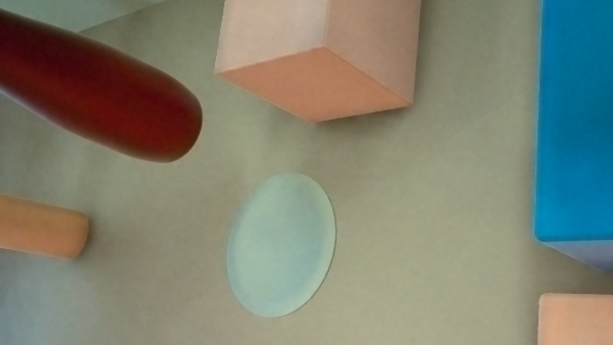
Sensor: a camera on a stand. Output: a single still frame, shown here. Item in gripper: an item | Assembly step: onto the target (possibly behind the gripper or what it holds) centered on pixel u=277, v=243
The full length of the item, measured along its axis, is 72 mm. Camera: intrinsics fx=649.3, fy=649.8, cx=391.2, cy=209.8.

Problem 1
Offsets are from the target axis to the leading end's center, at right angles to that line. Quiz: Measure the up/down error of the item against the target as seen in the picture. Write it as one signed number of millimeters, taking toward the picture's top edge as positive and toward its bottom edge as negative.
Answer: +17.4 mm

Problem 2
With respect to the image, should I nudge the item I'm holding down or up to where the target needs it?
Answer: down

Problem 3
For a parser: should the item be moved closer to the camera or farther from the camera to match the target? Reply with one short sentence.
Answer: It should be moved closer to the camera.

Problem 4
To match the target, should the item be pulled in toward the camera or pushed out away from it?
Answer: Pulled in

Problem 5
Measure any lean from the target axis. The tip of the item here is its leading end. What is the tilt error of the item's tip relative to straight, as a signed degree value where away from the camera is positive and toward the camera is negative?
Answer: +9.7°

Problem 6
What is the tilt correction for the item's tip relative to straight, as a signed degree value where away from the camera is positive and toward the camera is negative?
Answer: -9.7°
